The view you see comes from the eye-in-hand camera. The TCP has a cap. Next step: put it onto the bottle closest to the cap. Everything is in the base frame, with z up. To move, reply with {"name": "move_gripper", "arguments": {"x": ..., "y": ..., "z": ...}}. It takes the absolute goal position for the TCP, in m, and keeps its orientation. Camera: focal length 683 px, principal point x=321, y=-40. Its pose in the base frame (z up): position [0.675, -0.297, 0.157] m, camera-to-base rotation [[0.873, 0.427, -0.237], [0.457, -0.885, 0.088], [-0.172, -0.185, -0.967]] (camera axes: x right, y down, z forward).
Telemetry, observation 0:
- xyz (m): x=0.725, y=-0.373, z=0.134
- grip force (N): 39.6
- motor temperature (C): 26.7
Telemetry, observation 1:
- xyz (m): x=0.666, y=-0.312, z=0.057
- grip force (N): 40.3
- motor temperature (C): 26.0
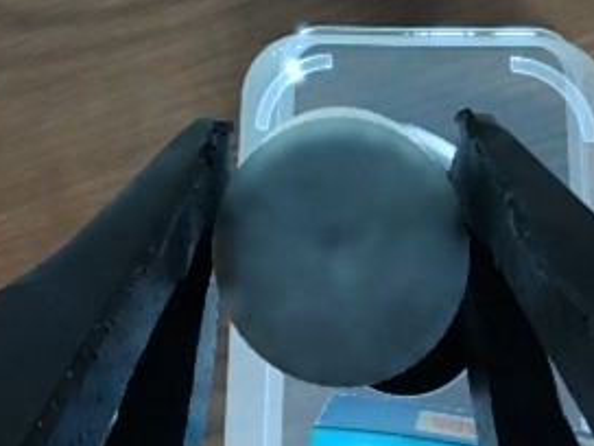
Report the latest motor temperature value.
26.0 C
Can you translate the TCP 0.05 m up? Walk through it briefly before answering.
Now at x=0.666, y=-0.312, z=0.057
Move by x=0.000, y=0.000, z=0.050
x: 0.666 + 0.000 = 0.666
y: -0.312 + 0.000 = -0.312
z: 0.057 + 0.050 = 0.107
So: {"name": "move_gripper", "arguments": {"x": 0.666, "y": -0.312, "z": 0.107}}
